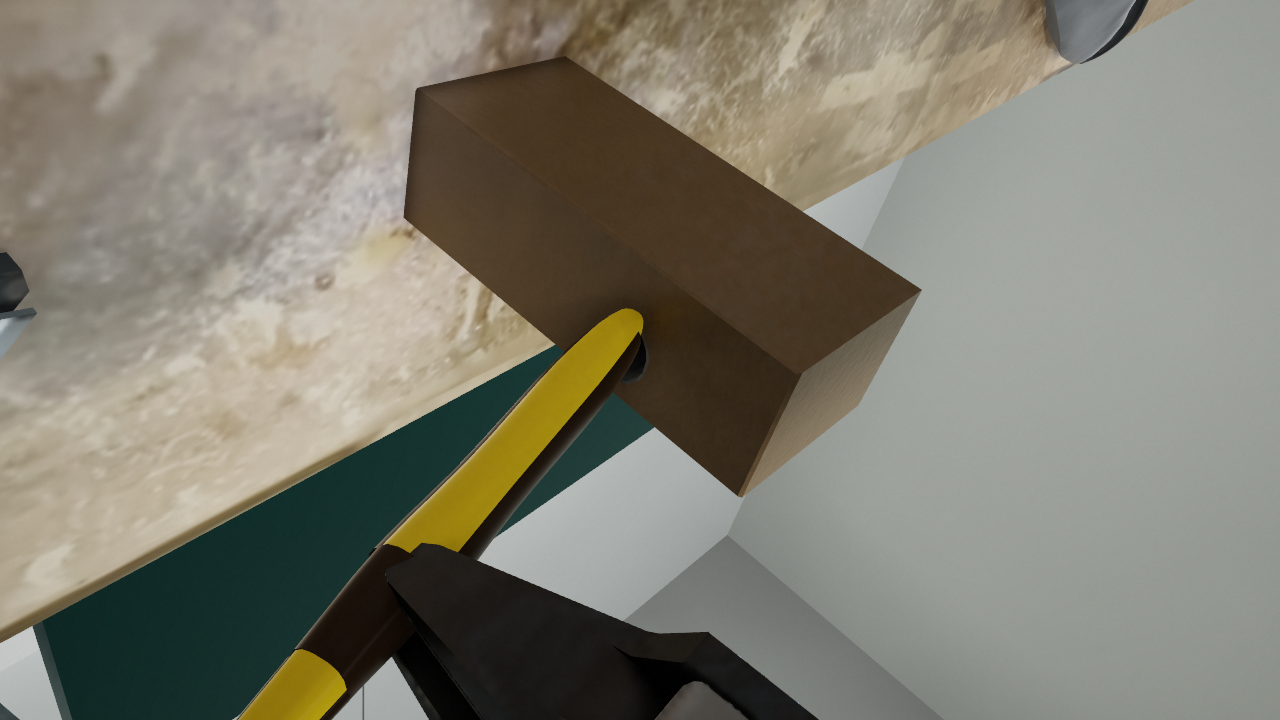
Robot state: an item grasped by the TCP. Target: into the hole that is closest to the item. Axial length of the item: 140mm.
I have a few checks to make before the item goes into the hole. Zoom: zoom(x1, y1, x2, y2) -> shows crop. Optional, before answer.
zoom(450, 210, 770, 530)
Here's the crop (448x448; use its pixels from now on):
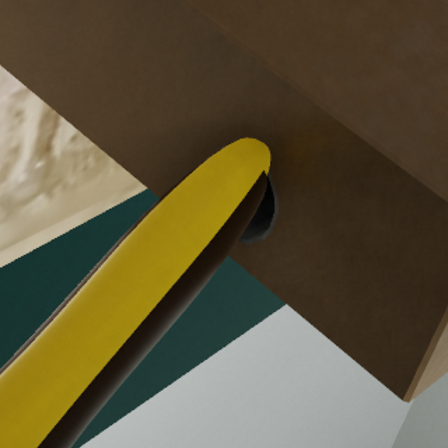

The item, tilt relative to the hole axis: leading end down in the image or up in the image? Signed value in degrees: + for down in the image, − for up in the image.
-14

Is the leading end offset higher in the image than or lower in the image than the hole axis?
higher

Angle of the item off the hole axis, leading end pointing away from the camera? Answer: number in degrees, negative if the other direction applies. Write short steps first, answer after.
If it were straight, the item would be seen about 48° from end-on
It's seen about 39° from end-on
Its rear end leans 48 - 39 = 9° closer to the camera, so its leading end points farther from the camera
Answer: 9

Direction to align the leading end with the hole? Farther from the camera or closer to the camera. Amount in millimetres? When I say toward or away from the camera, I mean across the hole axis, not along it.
farther, 8.8 mm

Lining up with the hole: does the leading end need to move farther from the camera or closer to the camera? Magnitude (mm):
farther, 8.8 mm

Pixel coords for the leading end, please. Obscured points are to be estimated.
x=257, y=154

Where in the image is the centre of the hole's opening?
x=240, y=194

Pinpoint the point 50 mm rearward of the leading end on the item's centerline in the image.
x=32, y=410

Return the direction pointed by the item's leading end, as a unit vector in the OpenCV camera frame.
[0.42, -0.51, 0.75]

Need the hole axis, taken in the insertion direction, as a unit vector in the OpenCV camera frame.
[0.65, -0.37, 0.66]

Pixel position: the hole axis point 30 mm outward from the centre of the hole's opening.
x=63, y=289

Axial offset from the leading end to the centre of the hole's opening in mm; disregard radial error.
2.1 mm

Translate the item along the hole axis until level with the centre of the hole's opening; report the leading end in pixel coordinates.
x=269, y=148
